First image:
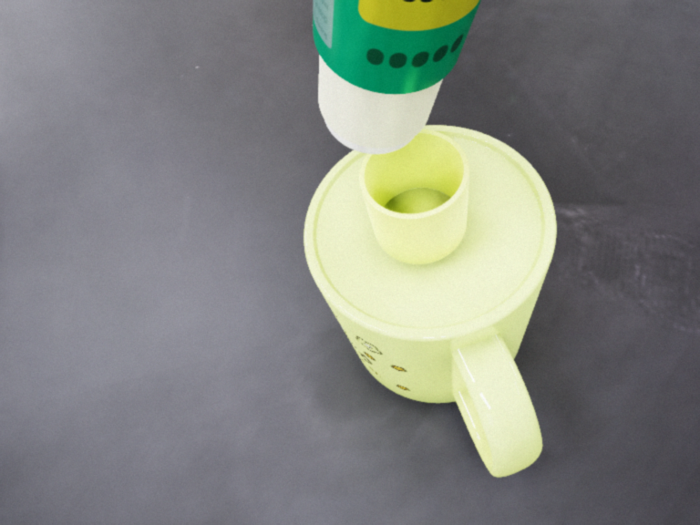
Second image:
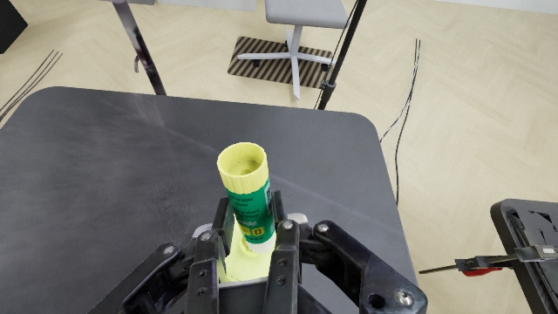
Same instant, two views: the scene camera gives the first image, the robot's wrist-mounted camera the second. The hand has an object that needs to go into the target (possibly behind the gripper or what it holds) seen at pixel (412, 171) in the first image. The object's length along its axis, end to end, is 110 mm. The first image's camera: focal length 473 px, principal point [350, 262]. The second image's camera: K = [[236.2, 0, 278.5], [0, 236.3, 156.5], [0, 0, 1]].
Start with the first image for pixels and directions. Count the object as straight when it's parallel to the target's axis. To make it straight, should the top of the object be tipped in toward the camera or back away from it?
It should be tipped 8 degrees back away from the camera.
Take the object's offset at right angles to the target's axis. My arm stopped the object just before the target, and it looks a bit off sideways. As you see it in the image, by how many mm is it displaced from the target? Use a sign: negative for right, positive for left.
+8.0 mm
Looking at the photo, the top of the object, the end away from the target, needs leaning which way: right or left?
left
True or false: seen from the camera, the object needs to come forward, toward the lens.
True
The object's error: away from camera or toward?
Away from the camera.
